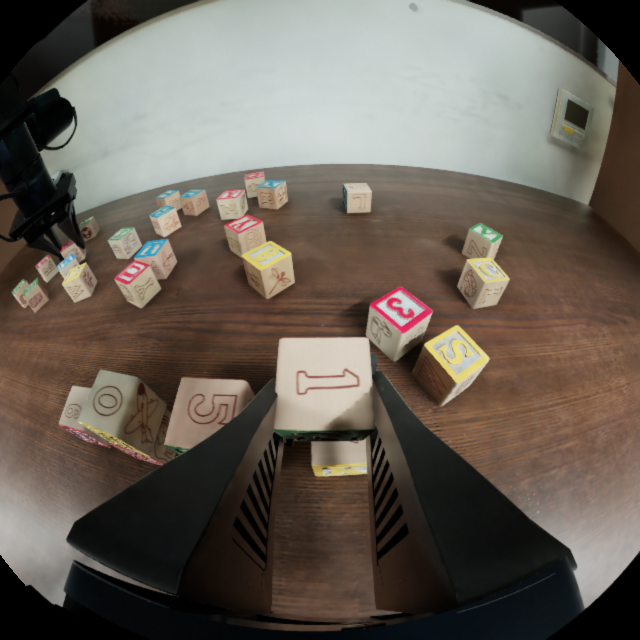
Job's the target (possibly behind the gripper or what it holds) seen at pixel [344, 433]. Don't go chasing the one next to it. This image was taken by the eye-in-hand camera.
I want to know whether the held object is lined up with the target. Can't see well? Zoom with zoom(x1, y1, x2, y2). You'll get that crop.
zoom(220, 330, 400, 510)
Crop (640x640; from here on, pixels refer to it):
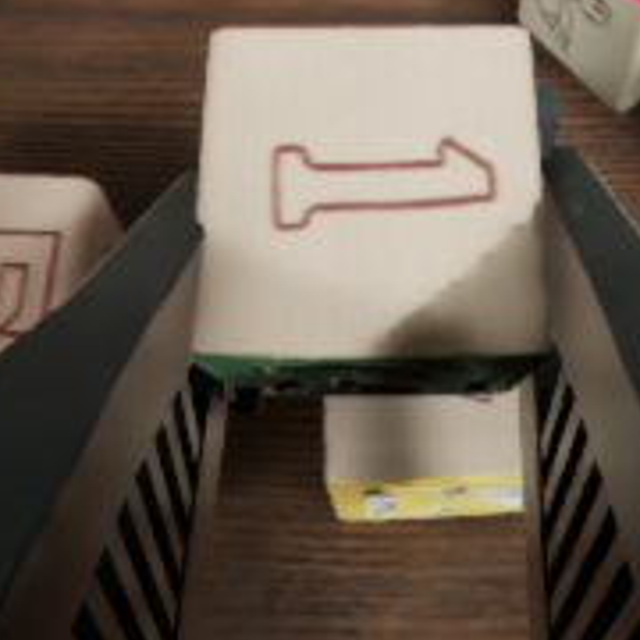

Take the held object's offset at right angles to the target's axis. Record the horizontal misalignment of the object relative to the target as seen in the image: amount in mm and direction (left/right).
8.7 mm left

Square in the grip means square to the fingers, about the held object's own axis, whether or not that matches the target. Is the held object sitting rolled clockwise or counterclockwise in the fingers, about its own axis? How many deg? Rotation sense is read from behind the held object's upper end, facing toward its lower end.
clockwise, 1°

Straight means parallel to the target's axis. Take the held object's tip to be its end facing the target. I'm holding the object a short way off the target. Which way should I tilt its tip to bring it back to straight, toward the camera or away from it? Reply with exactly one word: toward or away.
toward

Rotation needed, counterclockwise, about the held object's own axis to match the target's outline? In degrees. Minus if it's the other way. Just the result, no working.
+2

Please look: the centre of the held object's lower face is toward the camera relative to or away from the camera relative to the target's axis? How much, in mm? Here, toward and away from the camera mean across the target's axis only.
away, 5.8 mm

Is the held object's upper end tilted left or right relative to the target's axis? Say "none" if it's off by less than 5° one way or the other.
none

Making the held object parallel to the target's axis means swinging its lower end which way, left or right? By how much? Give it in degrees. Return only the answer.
right, 1°
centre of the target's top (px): (443, 366)
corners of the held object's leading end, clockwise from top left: (248, 140), (497, 138), (508, 393), (236, 394)
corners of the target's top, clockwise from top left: (323, 264), (547, 253), (573, 470), (325, 486)
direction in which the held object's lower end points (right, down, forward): [0.03, 0.52, 0.86]
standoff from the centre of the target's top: 18.7 mm
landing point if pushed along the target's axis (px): (376, 322)
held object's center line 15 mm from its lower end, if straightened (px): (369, 203)
